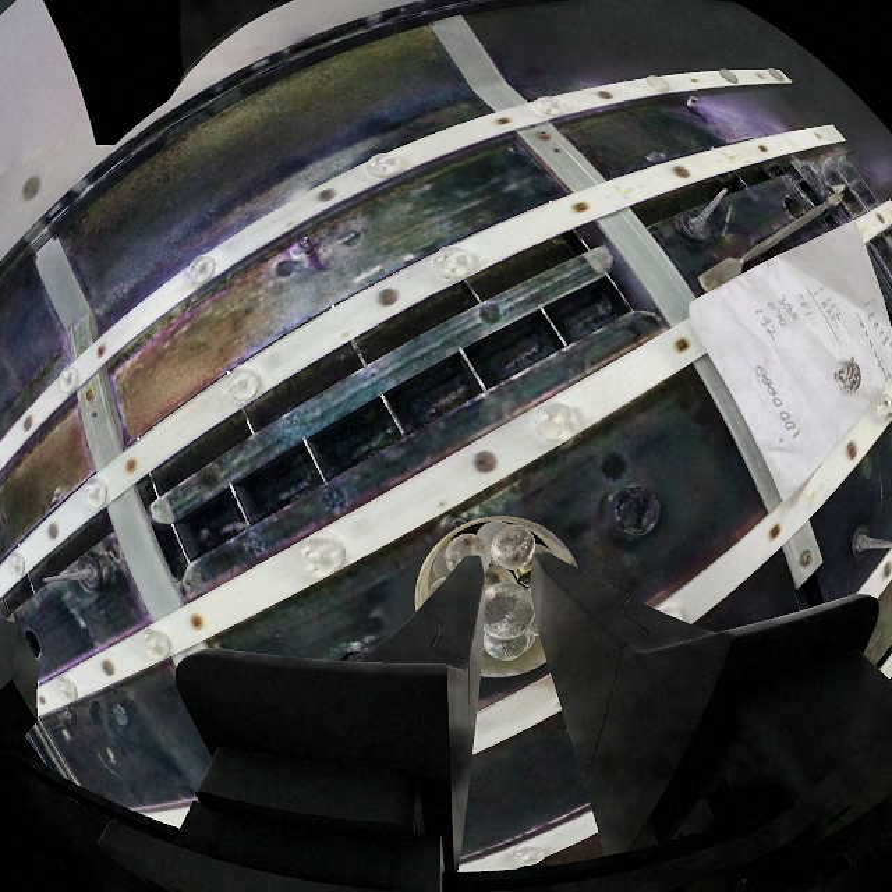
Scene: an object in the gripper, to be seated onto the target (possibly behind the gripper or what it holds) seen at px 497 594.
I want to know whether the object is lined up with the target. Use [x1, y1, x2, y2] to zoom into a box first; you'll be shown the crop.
[430, 530, 570, 670]
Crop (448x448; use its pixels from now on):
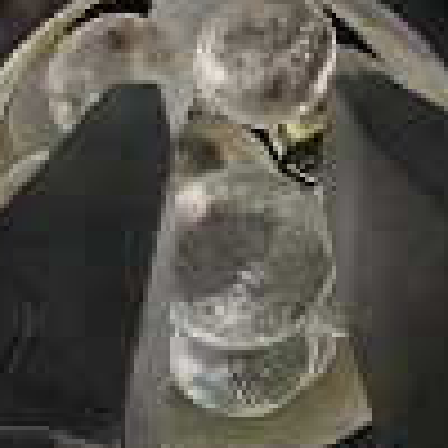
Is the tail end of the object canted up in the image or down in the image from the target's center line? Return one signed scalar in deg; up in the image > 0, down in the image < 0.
0
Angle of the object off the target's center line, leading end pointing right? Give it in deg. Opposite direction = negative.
-1
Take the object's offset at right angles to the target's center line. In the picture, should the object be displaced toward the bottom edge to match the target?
Yes
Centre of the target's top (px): (216, 206)
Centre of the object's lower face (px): (240, 256)
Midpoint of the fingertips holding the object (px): (231, 140)
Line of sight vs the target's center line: 14 degrees
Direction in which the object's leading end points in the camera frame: [0.01, 0.12, 0.99]
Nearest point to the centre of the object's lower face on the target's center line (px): (253, 297)
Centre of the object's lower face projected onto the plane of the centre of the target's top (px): (205, 174)
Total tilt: 1 degree
